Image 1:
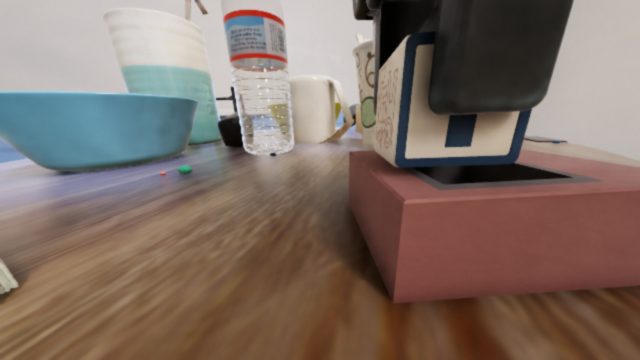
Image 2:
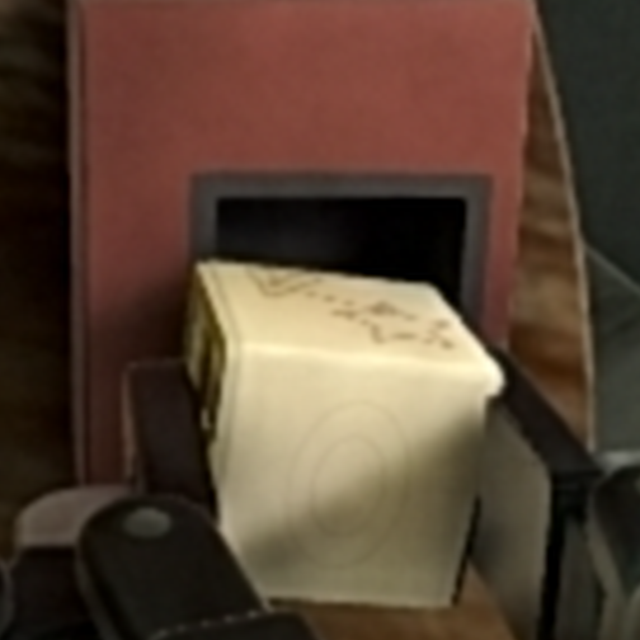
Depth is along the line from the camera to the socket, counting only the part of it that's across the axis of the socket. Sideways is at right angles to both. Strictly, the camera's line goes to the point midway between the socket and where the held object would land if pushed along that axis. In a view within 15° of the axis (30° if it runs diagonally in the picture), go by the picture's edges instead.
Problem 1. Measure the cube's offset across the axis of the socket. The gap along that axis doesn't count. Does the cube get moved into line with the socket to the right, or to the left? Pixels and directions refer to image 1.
right

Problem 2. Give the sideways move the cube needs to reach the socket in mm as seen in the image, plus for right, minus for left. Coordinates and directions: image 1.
+9.2 mm
